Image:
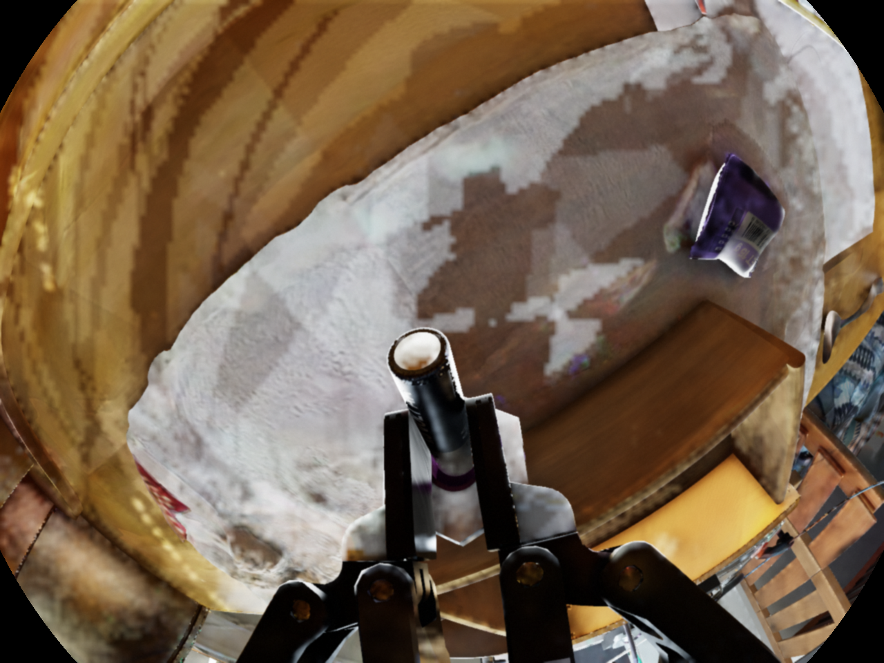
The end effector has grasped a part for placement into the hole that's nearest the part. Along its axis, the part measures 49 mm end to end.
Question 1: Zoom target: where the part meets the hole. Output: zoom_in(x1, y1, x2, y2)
zoom_in(350, 350, 520, 520)
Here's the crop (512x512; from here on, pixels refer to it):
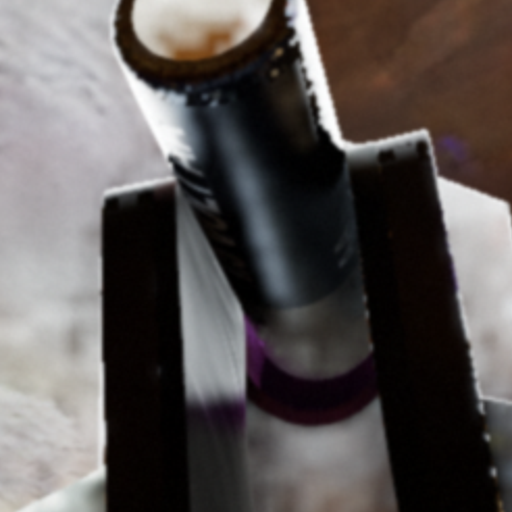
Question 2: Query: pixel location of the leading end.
(323, 323)
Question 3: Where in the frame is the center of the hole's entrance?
(312, 337)
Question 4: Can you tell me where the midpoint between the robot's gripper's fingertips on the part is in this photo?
(286, 209)
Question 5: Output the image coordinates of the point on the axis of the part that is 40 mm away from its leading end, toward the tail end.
(250, 89)
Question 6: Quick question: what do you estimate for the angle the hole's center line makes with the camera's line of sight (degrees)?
16 degrees
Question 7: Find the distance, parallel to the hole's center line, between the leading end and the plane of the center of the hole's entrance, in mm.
1.5 mm
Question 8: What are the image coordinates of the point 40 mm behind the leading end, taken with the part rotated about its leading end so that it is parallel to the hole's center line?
(294, 158)
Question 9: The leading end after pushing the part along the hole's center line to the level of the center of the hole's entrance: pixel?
(324, 327)
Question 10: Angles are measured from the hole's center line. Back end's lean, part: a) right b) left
b
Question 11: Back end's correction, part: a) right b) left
a
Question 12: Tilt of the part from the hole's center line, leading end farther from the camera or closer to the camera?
closer
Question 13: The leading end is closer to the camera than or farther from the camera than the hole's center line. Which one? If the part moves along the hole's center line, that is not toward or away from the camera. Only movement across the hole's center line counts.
farther
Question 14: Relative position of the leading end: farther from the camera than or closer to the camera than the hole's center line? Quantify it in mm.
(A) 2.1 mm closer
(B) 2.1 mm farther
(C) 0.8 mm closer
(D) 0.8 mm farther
D
